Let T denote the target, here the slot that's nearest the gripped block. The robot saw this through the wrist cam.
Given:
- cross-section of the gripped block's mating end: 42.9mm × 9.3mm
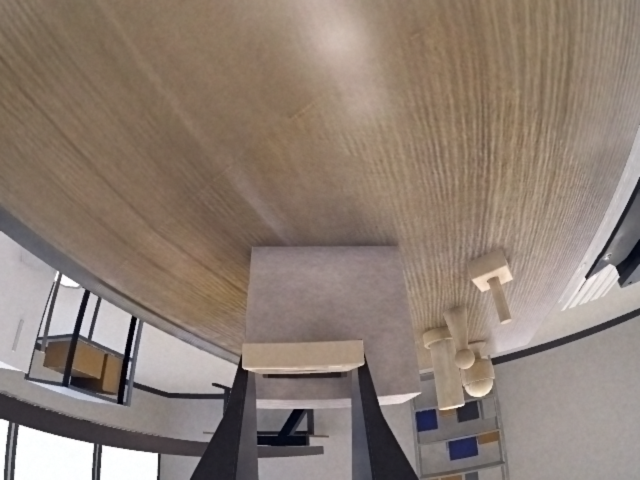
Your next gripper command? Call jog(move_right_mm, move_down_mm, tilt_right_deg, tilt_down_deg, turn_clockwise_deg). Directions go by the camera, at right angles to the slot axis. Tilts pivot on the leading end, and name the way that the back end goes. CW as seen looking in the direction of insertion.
jog(0.5, -0.5, 0, -10, 1)

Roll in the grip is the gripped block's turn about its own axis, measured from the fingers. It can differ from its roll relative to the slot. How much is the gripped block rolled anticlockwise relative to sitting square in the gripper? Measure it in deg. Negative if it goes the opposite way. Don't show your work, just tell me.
+2.0

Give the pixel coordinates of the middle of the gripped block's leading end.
[303, 363]

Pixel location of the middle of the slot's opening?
[304, 369]

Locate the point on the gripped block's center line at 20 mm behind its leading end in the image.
[303, 360]

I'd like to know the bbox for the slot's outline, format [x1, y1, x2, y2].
[262, 359, 347, 378]

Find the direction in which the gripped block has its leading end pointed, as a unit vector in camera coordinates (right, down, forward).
[-0.05, 0.43, 0.90]

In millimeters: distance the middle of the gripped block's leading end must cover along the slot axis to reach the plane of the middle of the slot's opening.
Can't tell exactly from nearly end-on: probably 0 to 16 mm. A look from the side would help.

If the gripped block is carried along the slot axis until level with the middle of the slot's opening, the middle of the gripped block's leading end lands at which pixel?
[303, 370]
